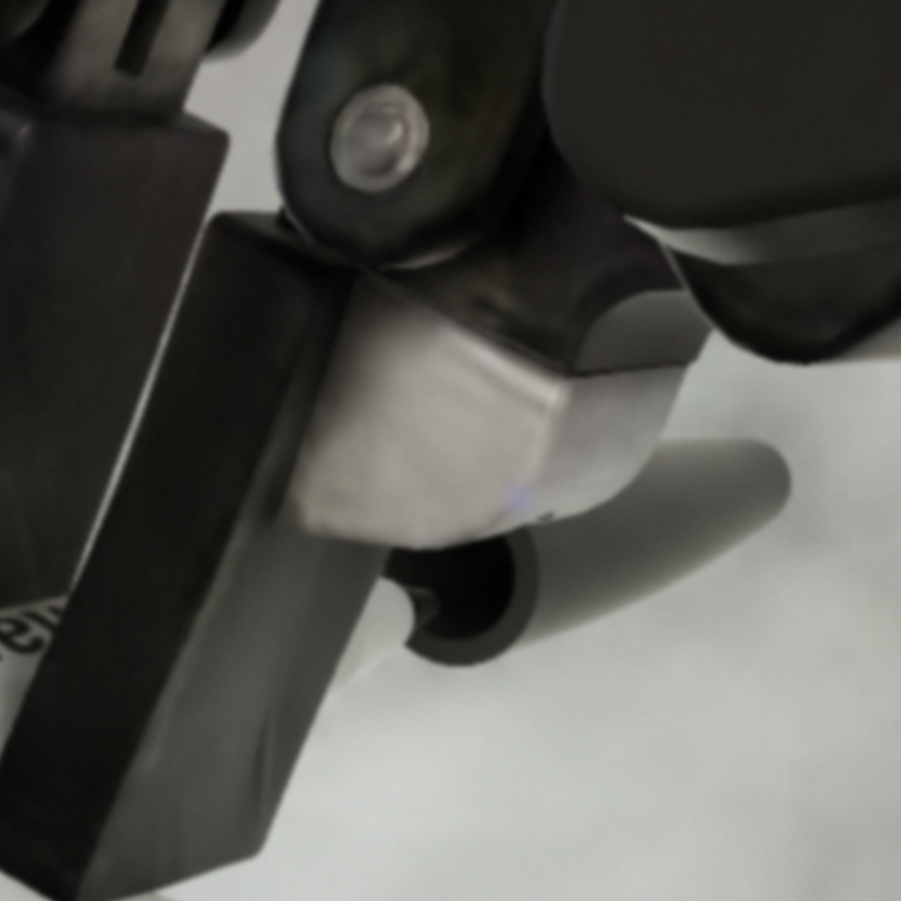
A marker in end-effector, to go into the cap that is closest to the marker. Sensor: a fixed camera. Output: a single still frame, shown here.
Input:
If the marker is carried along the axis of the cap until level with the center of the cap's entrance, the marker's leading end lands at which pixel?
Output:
(439, 600)
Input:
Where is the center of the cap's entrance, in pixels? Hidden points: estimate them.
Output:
(451, 570)
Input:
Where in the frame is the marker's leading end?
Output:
(432, 602)
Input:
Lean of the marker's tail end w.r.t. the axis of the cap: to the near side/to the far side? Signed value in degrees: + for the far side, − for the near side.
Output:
-2
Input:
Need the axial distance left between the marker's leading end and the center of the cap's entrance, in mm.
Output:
0.8 mm
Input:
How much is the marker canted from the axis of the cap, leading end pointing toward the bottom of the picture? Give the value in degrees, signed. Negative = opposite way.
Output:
2
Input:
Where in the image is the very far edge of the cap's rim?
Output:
(392, 589)
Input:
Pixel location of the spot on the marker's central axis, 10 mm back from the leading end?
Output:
(359, 620)
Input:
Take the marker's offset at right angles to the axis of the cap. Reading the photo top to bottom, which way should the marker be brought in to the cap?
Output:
Toward the top
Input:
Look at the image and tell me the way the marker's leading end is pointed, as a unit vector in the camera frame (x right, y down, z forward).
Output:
[0.59, -0.12, 0.80]
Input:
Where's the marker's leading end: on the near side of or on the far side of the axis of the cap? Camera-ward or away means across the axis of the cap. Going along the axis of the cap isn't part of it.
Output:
Far side
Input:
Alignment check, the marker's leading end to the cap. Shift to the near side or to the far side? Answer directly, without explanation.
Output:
Near side
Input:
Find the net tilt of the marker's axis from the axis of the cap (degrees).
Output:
2°
